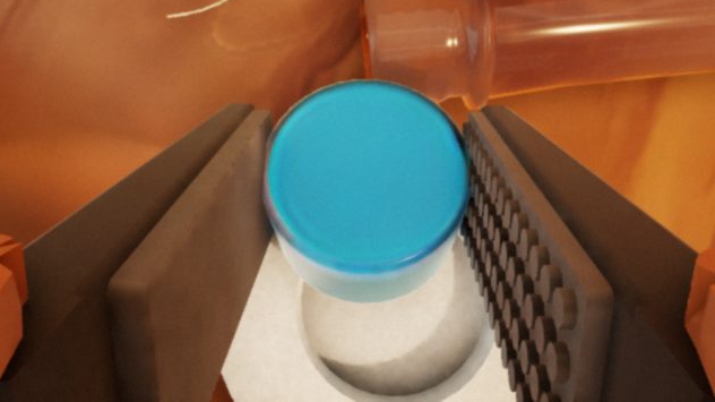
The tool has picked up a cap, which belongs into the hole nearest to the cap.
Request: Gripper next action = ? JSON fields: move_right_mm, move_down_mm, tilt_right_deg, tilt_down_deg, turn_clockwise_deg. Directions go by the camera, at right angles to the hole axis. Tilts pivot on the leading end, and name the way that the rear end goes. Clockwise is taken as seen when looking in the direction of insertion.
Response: {"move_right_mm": 5.8, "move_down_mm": 16.5, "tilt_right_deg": 1, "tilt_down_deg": 17, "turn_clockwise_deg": 0}
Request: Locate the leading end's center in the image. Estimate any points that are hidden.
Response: [366, 215]
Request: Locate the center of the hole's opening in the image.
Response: [397, 306]
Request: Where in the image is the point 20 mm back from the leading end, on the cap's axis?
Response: [365, 168]
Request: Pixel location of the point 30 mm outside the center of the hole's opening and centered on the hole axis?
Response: [410, 322]
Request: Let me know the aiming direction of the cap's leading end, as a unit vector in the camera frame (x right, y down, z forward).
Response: [0.02, 0.38, 0.92]
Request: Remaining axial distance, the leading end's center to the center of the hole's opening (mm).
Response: Can't tell exactly from nearly end-on: about 0 to 13 mm. A look from the side would help.
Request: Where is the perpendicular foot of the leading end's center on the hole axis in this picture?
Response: [399, 308]
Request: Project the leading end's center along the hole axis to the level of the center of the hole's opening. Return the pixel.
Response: [365, 217]
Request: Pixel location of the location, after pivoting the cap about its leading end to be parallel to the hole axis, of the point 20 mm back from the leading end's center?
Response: [368, 207]
